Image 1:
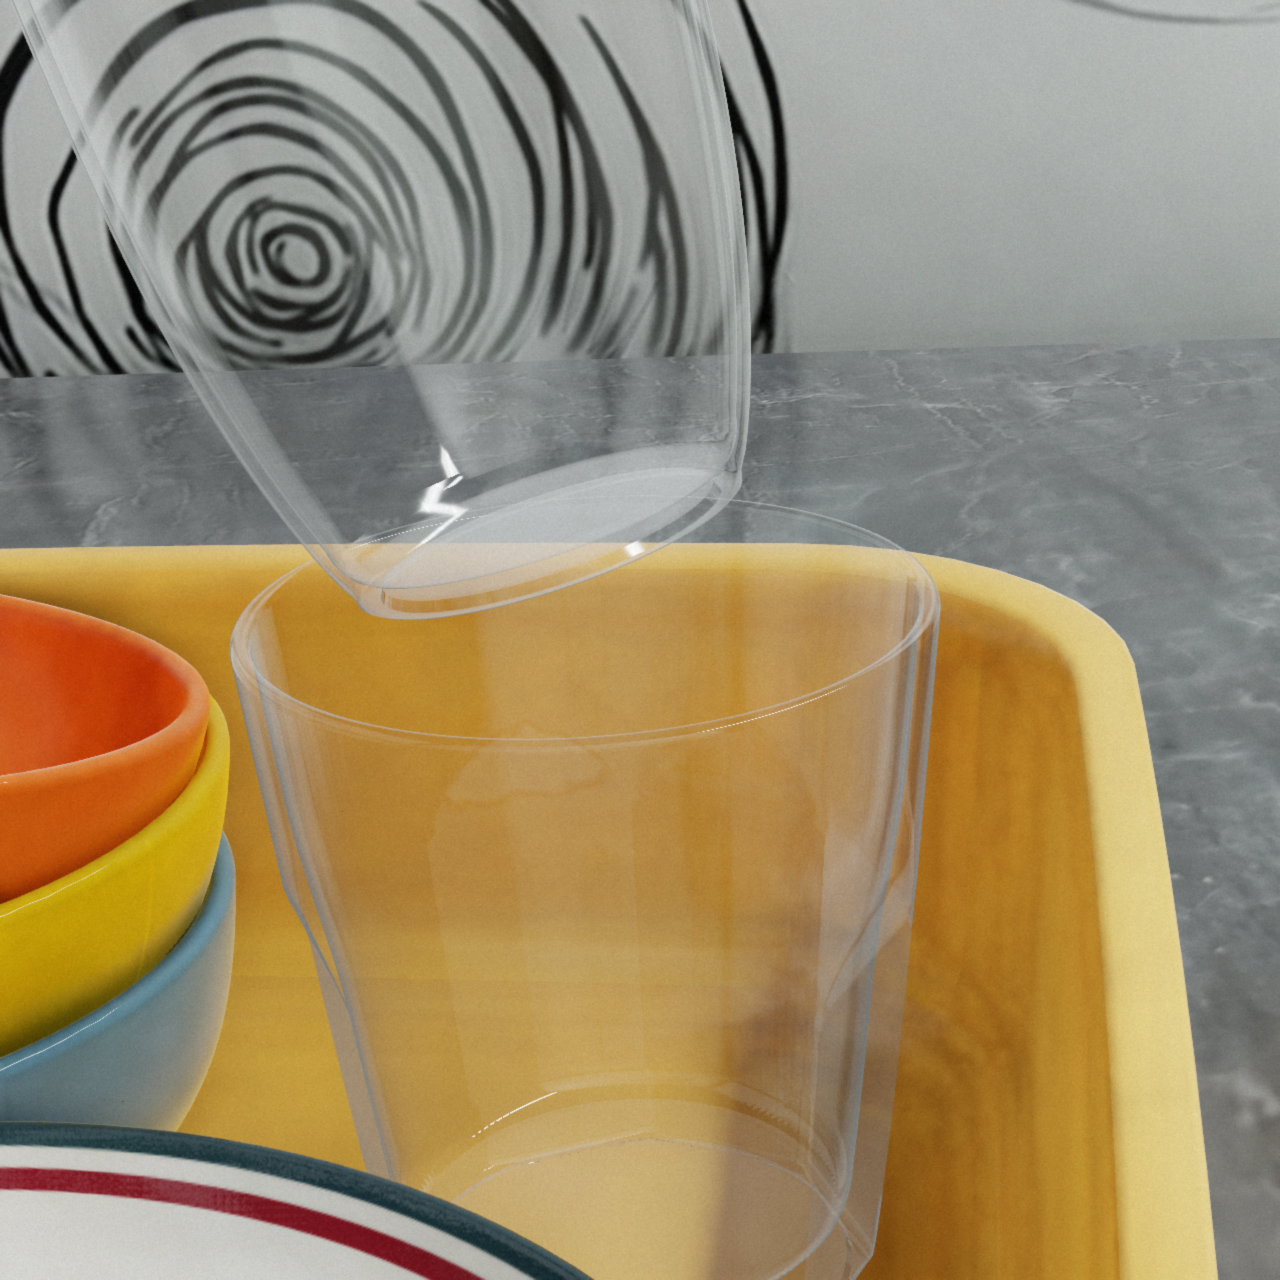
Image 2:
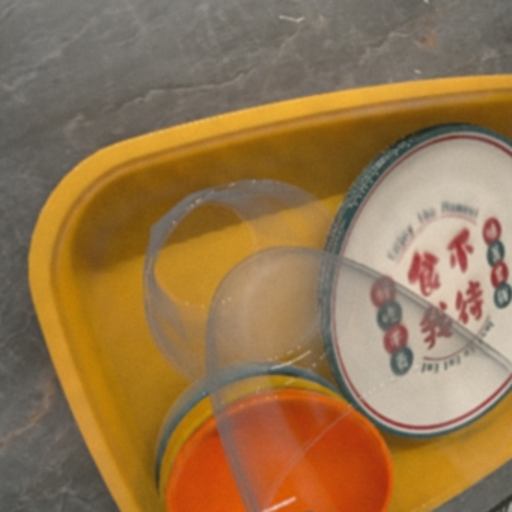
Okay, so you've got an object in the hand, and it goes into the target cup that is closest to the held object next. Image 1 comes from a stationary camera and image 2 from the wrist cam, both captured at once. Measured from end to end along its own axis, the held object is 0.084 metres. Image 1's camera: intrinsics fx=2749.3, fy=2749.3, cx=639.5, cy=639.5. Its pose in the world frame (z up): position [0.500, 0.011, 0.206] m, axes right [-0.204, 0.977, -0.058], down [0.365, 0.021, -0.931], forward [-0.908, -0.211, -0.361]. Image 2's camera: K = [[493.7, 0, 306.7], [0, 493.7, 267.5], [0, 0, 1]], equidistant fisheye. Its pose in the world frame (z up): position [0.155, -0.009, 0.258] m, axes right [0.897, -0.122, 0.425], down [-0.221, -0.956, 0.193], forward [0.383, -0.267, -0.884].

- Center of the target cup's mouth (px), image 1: (584, 605)
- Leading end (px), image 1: (550, 542)
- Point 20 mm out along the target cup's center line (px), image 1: (572, 442)
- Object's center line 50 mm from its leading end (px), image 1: (411, 126)
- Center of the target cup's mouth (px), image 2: (258, 294)
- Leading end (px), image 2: (273, 306)
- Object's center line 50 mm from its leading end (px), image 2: (339, 394)
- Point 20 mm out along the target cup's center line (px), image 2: (278, 308)
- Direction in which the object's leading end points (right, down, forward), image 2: [-0.42, -0.44, 0.80]
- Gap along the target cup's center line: 8.6 mm
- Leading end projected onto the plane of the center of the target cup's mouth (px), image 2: (264, 300)
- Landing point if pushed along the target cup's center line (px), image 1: (555, 611)

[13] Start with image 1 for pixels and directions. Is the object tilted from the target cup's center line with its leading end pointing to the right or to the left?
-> Right

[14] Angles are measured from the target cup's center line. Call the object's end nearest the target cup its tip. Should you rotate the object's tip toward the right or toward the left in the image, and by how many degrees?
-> Toward the left, 14°

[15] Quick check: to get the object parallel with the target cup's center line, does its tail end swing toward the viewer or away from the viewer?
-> Toward

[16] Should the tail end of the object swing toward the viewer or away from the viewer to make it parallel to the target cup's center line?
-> Toward

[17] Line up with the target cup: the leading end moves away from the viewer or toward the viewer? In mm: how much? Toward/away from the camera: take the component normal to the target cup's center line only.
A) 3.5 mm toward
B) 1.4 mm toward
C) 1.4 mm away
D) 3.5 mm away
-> C

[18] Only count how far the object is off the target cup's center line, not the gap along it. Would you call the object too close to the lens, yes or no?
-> Yes

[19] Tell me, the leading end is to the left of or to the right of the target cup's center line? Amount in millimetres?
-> Left, 3.4 mm

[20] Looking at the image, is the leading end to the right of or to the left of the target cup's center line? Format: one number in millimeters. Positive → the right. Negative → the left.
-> -3.4
